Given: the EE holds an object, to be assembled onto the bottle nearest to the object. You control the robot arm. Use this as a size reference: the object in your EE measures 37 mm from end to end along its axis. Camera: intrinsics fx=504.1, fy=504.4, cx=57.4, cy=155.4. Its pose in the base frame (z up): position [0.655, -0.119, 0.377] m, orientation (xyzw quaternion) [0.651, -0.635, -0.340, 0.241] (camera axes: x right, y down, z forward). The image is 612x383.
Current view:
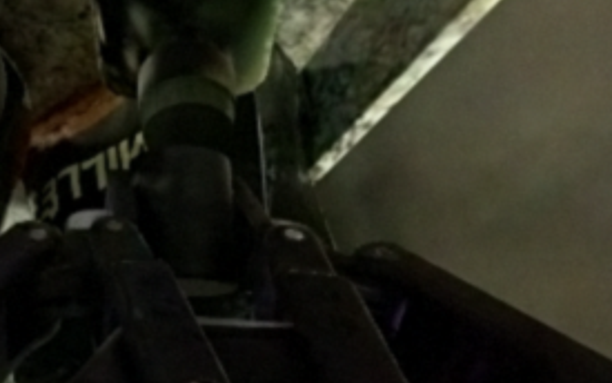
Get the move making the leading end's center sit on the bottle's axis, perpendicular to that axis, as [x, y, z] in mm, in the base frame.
[8.3, -2.0, 0.0]

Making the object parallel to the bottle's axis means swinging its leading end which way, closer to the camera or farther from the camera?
Farther

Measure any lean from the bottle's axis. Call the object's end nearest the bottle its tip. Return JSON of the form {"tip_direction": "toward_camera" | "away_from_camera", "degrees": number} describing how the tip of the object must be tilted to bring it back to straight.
{"tip_direction": "away_from_camera", "degrees": 18.0}

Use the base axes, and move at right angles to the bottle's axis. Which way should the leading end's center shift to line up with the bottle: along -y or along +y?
-y

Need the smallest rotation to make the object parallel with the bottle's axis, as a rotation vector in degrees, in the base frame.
[-3, 18, 0]

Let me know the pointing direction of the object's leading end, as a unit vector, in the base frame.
[0.30, 0.05, -0.95]

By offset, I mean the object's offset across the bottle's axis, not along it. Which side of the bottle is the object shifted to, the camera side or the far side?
The far side, 7.8 mm.

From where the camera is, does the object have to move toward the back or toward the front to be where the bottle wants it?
front

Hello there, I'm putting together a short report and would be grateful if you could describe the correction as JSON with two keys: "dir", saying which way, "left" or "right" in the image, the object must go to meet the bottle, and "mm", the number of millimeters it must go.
{"dir": "right", "mm": 3.3}

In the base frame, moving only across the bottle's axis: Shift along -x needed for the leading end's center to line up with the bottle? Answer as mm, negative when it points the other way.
-8.3
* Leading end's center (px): (177, 166)
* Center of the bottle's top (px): (187, 135)
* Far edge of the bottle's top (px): (188, 165)
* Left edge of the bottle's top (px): (142, 137)
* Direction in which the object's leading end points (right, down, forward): [0.06, -0.91, 0.40]
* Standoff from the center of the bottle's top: 5.5 mm
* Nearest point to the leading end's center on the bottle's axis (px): (188, 148)
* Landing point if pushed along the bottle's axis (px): (177, 153)
